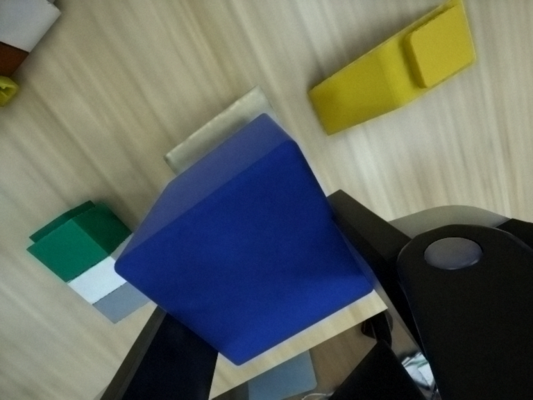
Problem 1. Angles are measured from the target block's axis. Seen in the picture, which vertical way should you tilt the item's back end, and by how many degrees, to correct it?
Up, 8°
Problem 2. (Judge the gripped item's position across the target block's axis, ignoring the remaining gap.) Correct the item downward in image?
No
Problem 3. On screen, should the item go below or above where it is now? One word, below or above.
above
